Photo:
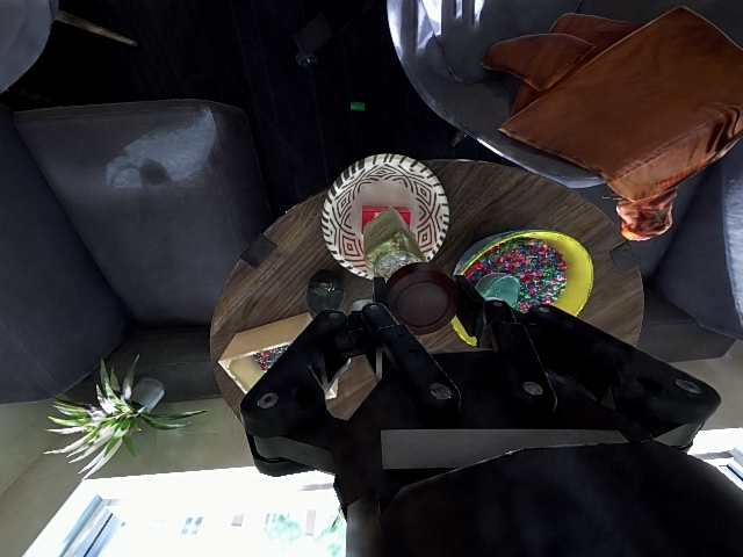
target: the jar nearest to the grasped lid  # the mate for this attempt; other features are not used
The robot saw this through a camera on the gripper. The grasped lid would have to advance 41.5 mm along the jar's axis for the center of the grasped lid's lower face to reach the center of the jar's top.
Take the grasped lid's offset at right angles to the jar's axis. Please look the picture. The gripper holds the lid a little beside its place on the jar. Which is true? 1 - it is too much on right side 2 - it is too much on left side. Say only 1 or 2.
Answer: 1
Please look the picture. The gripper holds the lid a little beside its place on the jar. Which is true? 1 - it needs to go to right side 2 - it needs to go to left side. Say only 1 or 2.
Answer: 2
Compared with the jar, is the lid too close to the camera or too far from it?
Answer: Too close
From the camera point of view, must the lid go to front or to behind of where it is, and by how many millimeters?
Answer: To behind, 4.3 mm
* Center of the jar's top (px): (399, 273)
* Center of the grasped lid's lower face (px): (418, 294)
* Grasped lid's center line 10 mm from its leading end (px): (421, 303)
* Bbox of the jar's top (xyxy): [374, 250, 423, 294]
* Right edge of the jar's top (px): (423, 266)
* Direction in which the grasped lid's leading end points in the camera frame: [-0.03, -0.47, 0.88]
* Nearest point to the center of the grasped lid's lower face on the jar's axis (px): (407, 303)
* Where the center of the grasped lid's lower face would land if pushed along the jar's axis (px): (408, 265)
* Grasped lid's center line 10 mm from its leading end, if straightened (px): (421, 303)
